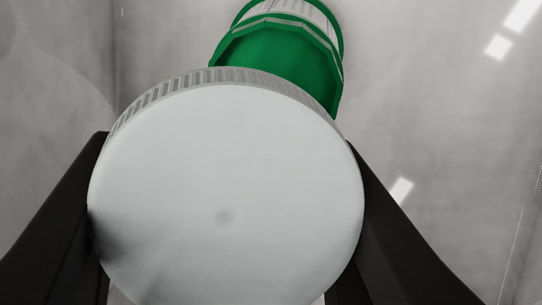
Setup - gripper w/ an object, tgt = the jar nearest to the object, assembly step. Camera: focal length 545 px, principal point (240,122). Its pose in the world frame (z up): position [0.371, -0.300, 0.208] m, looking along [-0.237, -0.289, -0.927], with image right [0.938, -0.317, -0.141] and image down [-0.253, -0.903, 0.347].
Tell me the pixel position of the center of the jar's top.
(272,90)
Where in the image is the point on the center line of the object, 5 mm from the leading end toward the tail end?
(226,205)
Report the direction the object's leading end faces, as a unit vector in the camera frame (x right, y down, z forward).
[-0.06, -0.32, 0.94]
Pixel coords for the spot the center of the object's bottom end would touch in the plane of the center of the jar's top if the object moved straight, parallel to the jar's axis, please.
(261,90)
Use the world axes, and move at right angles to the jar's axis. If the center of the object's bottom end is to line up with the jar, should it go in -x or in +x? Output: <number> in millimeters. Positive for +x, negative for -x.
2.6
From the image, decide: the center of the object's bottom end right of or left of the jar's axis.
left
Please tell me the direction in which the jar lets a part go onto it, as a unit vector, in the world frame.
[0.00, 0.00, -1.00]
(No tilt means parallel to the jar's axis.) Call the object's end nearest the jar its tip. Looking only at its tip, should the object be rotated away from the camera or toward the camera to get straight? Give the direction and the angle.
Toward the camera, 5°
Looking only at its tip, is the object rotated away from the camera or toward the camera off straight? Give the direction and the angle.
Away from the camera, 5°
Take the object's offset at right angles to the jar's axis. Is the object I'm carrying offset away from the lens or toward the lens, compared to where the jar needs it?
It's offset away from the lens.
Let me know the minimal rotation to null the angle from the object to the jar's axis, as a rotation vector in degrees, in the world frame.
[-2, -12, 0]
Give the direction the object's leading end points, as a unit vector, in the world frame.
[-0.20, 0.04, -0.98]
